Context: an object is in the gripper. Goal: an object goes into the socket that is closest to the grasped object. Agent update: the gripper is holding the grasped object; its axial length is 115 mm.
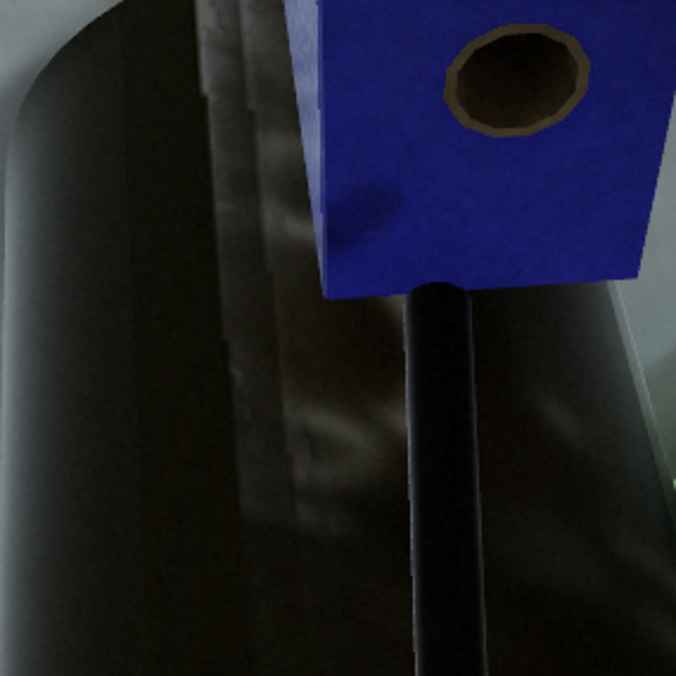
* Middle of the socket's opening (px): (517, 82)
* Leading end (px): (437, 303)
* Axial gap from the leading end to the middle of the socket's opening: 10.5 mm
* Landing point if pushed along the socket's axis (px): (416, 171)
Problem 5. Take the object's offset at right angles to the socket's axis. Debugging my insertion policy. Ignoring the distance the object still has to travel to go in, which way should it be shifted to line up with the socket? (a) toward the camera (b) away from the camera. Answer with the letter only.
a
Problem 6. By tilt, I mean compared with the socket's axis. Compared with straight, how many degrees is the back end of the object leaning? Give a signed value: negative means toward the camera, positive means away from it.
+2°
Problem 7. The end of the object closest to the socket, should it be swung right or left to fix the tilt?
It should be swung left.
